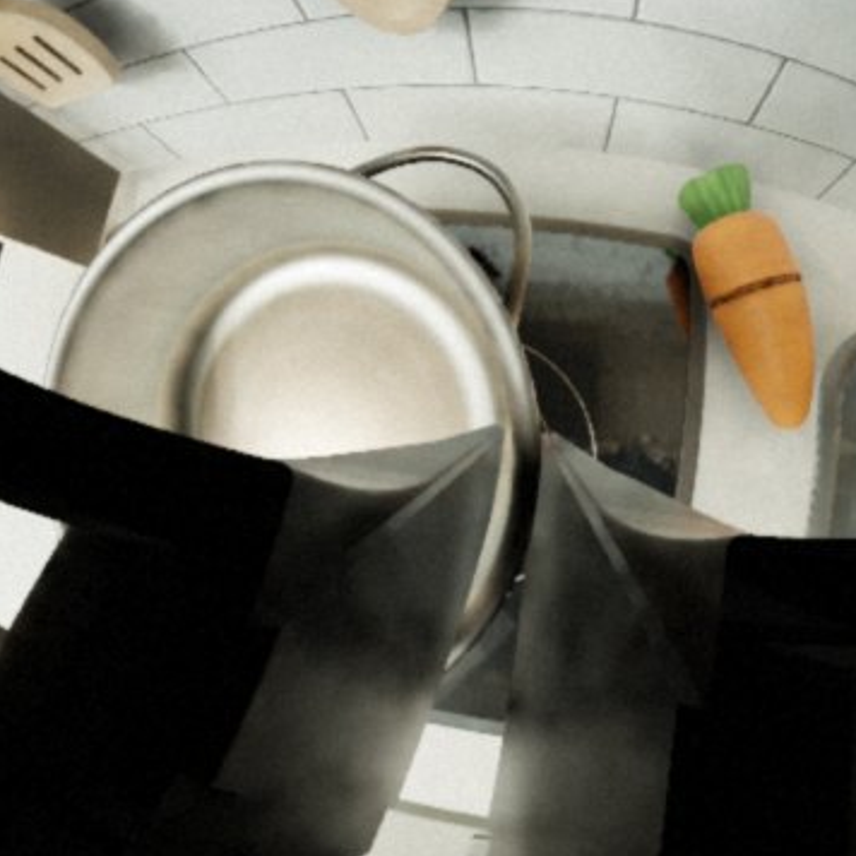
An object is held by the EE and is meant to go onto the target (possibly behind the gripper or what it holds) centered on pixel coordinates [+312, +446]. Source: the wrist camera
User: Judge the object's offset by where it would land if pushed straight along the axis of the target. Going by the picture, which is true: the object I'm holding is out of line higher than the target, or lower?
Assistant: higher

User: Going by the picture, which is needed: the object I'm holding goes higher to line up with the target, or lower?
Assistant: lower

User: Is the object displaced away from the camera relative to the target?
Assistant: No

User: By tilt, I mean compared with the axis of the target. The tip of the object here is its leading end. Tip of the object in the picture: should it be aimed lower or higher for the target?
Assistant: lower

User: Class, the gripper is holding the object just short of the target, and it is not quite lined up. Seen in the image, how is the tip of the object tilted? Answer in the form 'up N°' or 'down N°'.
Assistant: up 8°
